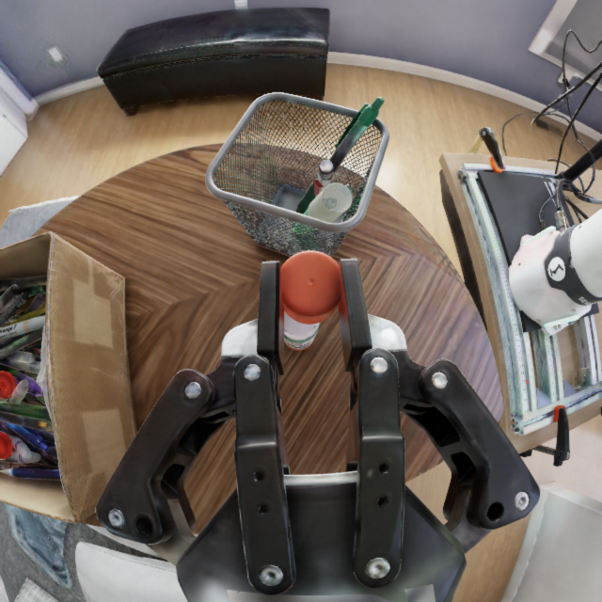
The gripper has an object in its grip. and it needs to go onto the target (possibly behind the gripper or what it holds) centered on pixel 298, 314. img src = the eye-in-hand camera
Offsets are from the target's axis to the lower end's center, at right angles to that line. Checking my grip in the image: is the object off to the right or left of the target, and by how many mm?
Right, 5 mm
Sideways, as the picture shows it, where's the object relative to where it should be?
Too far right
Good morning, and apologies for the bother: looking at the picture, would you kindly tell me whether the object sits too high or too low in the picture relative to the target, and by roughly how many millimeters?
Too high, by 3 mm
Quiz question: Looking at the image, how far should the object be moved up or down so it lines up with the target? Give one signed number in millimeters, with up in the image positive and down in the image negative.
-3 mm
